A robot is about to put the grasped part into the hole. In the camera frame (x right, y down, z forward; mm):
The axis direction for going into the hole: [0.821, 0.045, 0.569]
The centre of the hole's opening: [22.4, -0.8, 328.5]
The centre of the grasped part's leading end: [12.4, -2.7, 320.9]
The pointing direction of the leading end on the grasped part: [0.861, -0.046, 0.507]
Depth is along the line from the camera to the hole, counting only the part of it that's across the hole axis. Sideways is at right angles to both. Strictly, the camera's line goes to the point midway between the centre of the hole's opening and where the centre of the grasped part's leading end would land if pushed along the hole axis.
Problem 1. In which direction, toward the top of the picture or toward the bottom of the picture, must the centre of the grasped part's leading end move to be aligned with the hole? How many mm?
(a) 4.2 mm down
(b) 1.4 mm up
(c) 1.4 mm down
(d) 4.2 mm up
c
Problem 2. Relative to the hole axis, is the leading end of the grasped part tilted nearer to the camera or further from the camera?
Nearer
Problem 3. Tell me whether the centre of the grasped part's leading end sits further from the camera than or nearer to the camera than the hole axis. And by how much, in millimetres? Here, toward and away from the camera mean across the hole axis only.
Nearer, 0.6 mm
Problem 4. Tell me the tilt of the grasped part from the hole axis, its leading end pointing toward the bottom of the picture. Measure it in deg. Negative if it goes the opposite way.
-5
